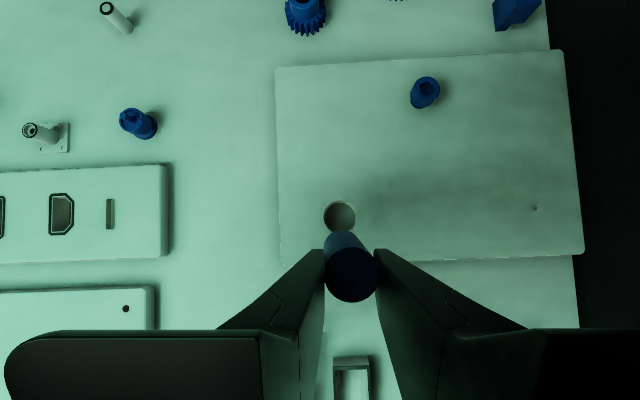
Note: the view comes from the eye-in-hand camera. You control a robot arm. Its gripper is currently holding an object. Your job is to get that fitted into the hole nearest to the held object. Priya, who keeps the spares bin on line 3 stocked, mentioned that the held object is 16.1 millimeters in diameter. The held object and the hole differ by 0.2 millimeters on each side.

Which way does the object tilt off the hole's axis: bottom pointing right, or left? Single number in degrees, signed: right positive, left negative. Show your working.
Bottom at [342, 248]
30 mm back along its center line: [347, 262]
If it were straight, that would be at [344, 253]
The difference has a component of 3.0 px right
At about 2.92 px/mm, that's 3.0 / 2.92 = 1.0 mm
Its back end leans asin(1.0 / 30) = 2° that way, so its bottom points left
Final answer: -2
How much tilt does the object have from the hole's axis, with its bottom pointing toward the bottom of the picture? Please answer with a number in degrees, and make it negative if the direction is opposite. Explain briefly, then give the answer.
Bottom at [342, 248]
30 mm back along its center line: [347, 262]
If it were straight, that would be at [344, 253]
The difference has a component of 9.0 px toward the bottom of the picture
At about 2.94 px/mm, that's 9.0 / 2.94 = 3.1 mm
Its back end leans asin(3.1 / 30) = 6° that way, so its bottom points toward the top of the picture
Final answer: -6
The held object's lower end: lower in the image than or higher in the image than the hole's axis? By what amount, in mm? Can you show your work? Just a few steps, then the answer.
Bottom at [342, 248], hole at [340, 216]
Gap along the axis ≈ 24.8 mm
Pushed straight in, it lands at [340, 245]
Its miss has a component of 28.6 px toward the bottom of the picture
Scale that way ≈ 1.99 px/mm
Offset = 28.6 / 1.99 = 14.4 mm
Final answer: 14.4 mm lower
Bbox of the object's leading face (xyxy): [323, 229, 360, 266]
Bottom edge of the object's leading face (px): [342, 267]
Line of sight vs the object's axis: 10 degrees
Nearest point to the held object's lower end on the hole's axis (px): [341, 214]
